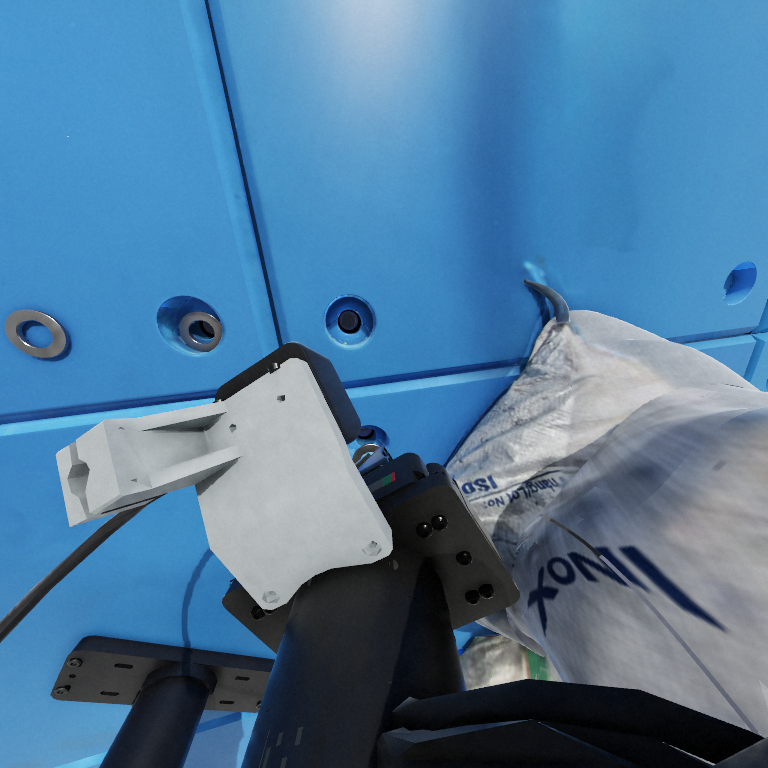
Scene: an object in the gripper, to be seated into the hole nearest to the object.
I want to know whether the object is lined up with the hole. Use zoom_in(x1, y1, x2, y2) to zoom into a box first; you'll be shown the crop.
zoom_in(310, 390, 410, 490)
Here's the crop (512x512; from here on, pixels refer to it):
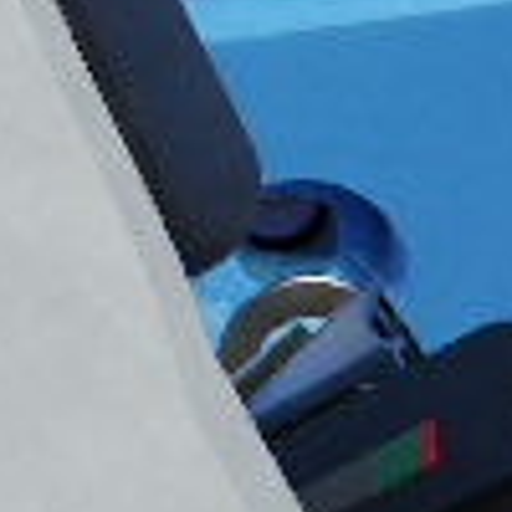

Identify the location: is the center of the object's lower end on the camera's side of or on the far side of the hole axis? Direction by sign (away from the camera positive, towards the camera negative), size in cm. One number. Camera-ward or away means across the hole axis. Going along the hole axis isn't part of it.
0.2

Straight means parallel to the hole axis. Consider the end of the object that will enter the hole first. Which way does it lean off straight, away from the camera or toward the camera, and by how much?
Away from the camera, 10°

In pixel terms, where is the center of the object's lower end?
[309, 362]

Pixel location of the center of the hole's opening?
[295, 283]

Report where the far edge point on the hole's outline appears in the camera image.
[313, 379]

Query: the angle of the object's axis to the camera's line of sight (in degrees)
25

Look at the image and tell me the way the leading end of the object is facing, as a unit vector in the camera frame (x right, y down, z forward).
[-0.09, -0.11, 0.99]

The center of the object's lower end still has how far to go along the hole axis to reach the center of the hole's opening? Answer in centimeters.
2.2 cm

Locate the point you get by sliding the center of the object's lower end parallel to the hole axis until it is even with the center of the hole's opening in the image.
[295, 291]
